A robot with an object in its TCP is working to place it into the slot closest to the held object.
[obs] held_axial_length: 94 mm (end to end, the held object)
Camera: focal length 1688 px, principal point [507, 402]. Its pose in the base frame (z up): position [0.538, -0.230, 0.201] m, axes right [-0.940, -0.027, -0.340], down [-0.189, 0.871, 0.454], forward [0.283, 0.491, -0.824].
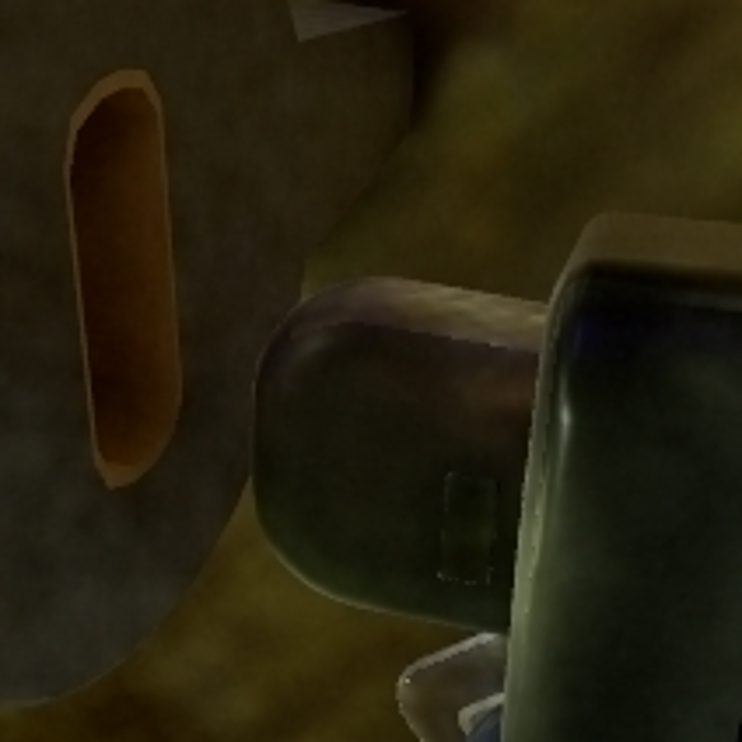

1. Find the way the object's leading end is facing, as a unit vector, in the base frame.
[0.99, -0.06, 0.14]

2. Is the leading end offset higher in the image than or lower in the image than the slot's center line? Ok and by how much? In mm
Lower, 10.9 mm

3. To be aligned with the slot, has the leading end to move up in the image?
Yes

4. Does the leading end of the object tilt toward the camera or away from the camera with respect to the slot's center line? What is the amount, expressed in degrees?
Toward, 8.4 degrees

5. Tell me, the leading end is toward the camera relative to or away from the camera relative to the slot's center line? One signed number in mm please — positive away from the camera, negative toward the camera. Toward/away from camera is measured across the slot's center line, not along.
11.9

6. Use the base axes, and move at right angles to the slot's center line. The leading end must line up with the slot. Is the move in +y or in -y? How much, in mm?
-y, 15.5 mm

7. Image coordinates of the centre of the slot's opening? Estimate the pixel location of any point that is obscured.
[128, 286]

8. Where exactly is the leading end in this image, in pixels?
[256, 425]

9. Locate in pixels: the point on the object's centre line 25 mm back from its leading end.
[494, 470]

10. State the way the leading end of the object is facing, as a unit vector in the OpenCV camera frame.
[-0.97, -0.18, 0.14]

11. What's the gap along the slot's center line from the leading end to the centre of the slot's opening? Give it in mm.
10.8 mm

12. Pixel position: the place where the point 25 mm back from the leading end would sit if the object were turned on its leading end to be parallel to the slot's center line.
[485, 474]

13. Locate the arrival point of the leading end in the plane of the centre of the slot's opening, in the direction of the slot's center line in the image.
[162, 405]
